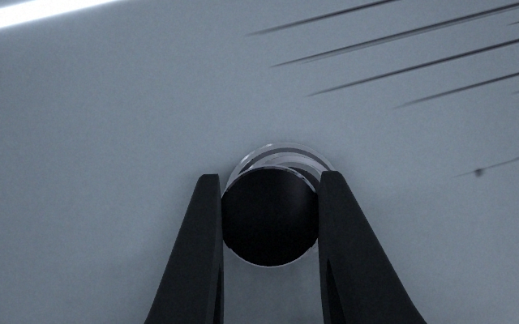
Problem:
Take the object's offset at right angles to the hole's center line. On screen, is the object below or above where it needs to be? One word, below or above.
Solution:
above
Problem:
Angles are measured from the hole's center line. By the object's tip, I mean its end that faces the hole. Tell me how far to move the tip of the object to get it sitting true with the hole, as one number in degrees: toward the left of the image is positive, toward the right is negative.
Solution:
6°
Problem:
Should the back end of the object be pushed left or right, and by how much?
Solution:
Right, 6°
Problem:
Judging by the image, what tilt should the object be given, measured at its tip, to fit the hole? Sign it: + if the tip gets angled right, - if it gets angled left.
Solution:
-6°
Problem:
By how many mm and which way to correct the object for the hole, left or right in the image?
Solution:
8.1 mm right
